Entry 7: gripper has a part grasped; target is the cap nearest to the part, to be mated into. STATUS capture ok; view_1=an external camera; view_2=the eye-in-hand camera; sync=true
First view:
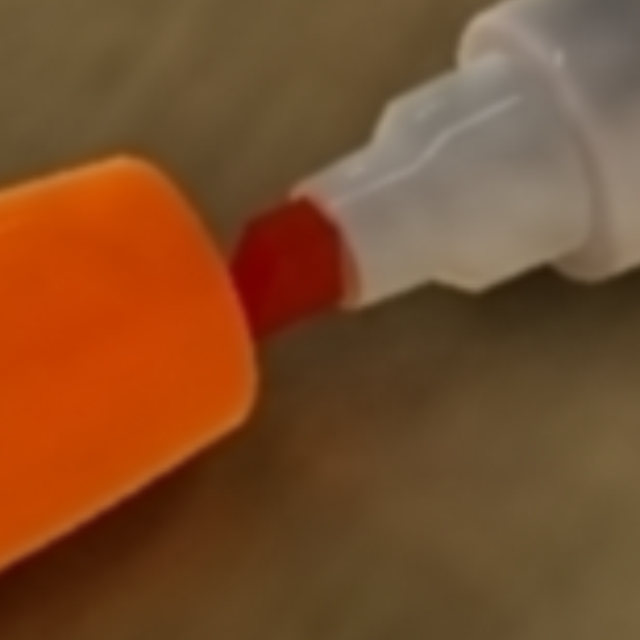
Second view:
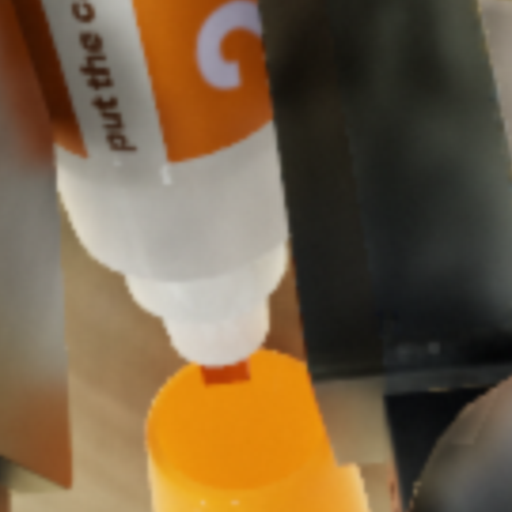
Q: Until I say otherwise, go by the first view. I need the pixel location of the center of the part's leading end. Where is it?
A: (227, 307)
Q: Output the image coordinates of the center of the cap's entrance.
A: (183, 289)
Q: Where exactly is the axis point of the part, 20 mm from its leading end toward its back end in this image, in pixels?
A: (545, 158)
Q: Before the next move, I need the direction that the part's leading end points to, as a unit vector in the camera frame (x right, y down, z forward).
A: [-0.79, 0.38, -0.48]
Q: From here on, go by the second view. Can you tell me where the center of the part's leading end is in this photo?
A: (228, 368)
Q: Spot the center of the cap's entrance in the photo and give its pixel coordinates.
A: (239, 419)
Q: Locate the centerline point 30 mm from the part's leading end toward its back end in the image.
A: (163, 59)
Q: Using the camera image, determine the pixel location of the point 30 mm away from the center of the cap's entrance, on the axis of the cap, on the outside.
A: (176, 118)
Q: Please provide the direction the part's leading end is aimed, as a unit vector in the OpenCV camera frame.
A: [0.21, 0.72, 0.66]
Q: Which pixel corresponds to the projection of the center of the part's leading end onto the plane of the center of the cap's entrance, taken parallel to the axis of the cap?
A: (233, 388)
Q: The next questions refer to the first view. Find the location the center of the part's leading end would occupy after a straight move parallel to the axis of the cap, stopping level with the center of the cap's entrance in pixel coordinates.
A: (183, 327)
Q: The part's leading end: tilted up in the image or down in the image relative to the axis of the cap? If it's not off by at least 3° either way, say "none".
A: none
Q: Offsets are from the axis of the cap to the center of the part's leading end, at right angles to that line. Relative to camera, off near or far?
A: Far
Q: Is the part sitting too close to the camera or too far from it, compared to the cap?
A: Too far
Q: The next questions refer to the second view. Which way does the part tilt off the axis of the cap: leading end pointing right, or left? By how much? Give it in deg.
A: 0°
